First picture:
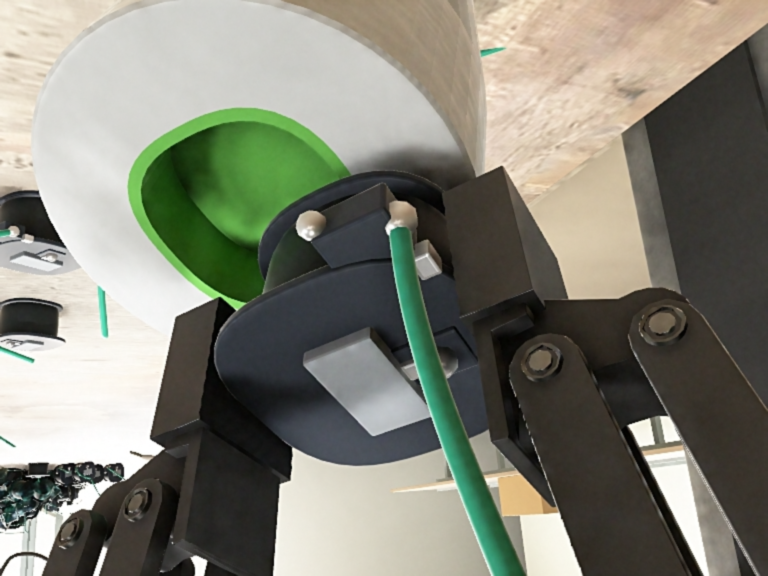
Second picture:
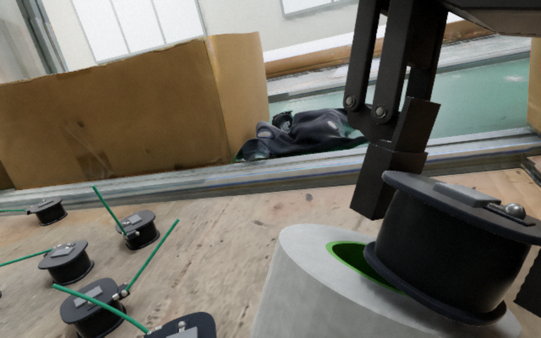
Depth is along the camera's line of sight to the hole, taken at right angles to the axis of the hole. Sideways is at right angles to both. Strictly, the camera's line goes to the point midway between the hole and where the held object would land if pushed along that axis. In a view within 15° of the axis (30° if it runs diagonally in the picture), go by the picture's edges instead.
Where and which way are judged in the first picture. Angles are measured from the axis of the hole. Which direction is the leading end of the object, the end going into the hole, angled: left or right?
left
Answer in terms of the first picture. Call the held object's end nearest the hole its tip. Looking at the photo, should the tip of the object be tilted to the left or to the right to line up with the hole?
To the right.
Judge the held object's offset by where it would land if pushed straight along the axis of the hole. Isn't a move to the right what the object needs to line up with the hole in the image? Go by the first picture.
No
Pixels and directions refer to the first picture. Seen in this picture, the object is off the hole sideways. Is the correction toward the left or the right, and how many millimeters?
Toward the left, 18.9 mm
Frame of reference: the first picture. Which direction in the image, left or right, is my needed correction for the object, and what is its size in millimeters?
Left, 18.9 mm
